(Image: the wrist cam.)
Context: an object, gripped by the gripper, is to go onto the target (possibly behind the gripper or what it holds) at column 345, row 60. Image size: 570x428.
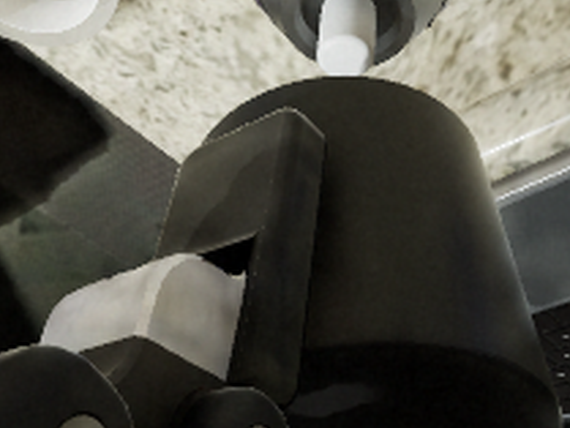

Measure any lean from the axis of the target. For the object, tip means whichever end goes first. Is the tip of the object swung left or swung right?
It's swung left.
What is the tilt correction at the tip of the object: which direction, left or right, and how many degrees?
Right, 6°
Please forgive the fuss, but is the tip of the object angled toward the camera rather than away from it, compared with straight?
No
